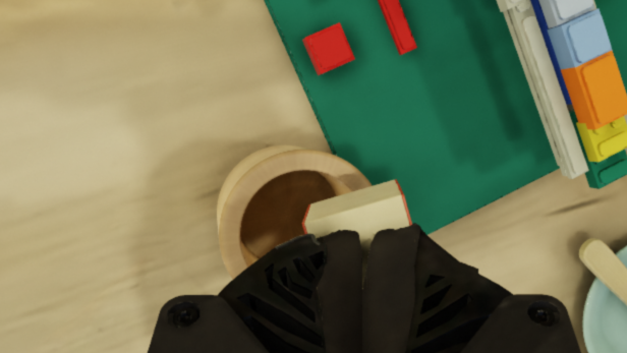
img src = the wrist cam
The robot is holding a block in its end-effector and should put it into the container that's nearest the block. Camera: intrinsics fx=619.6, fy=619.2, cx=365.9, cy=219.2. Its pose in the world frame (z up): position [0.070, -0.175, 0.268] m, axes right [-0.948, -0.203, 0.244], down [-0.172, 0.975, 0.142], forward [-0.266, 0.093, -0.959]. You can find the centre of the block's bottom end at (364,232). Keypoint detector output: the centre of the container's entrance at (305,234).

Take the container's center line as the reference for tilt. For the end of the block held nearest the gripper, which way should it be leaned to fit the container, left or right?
right
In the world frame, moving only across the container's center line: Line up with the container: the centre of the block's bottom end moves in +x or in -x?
+x
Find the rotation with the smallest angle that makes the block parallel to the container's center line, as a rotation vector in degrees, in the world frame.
[6, -12, 0]
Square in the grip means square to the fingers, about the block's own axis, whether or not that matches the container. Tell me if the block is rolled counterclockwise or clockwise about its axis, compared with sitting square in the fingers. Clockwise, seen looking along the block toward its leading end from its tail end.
counterclockwise
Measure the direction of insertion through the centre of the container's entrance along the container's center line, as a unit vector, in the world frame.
[0.00, 0.00, -1.00]
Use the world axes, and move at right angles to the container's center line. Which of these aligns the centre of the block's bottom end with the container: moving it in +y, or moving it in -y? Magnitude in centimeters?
+y, 0.6 cm
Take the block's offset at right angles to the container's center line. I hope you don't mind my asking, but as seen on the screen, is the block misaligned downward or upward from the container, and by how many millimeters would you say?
Upward, 2 mm
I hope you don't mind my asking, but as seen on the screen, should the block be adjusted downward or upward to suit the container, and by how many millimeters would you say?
Downward, 2 mm
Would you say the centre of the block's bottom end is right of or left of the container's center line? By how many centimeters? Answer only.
right, 1.8 cm
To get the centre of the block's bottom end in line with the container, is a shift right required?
no
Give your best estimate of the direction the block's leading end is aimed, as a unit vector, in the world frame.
[-0.20, -0.11, -0.97]
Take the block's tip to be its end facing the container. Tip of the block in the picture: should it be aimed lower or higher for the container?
lower
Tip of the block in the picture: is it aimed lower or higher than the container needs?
higher
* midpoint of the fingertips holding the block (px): (362,223)
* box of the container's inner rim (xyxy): [240, 170, 367, 295]
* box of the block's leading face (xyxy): [308, 178, 419, 284]
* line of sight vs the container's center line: 13°
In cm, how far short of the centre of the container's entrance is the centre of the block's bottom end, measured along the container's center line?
Hard to tell from nearly end-on: probably 1 to 3.2 cm. A side view would settle it.
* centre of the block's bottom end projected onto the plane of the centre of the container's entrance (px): (355,226)
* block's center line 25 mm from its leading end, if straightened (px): (385,246)
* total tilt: 13°
